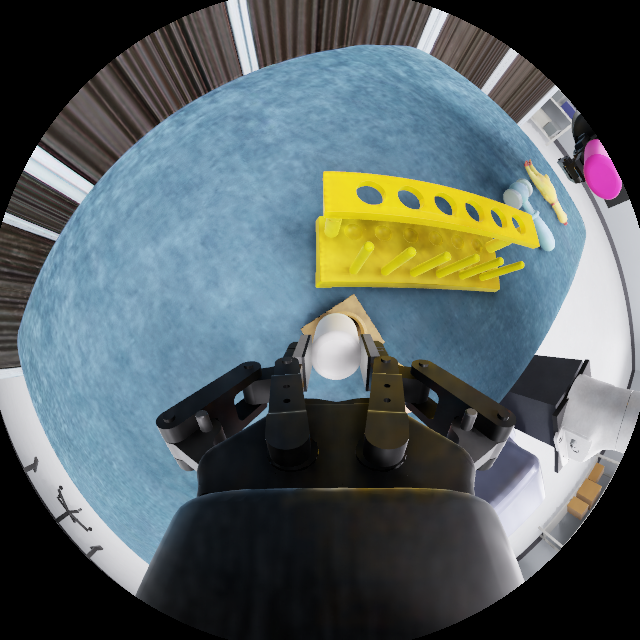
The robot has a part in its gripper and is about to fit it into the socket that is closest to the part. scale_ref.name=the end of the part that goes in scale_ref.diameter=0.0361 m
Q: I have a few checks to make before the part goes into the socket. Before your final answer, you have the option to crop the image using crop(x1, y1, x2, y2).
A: crop(270, 280, 390, 400)
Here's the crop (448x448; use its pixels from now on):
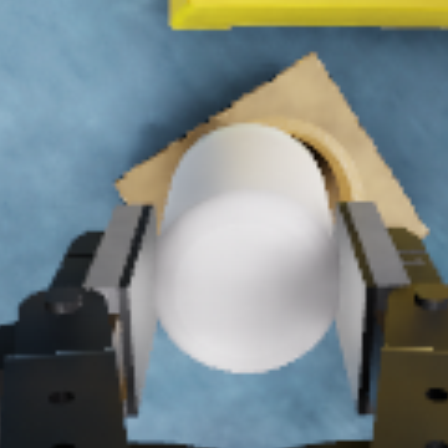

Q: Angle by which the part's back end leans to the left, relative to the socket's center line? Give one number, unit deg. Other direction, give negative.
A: +5

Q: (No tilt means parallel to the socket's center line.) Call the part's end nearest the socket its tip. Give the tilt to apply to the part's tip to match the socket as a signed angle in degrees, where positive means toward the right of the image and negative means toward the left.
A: -5°

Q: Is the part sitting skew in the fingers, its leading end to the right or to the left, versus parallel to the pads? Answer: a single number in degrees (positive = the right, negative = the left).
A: 0

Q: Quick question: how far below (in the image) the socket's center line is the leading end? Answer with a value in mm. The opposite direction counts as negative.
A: -2

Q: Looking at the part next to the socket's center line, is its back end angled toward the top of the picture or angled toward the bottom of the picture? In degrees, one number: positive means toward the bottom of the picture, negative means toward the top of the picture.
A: +13

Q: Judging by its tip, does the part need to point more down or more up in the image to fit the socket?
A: down

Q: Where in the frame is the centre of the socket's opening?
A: (277, 206)

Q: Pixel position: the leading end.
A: (247, 200)

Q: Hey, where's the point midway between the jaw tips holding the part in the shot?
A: (246, 266)

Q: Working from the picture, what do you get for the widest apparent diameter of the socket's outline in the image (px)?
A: 156 px

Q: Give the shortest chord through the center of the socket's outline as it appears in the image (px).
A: 152 px

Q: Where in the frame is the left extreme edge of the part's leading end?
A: (169, 199)

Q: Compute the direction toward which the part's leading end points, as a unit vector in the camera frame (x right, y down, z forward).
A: [0.06, -0.19, 0.98]

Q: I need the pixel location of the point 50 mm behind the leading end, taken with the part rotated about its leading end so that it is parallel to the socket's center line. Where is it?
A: (274, 208)

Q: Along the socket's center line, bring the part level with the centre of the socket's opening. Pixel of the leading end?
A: (245, 199)

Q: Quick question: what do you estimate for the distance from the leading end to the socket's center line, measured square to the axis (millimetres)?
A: 8 mm
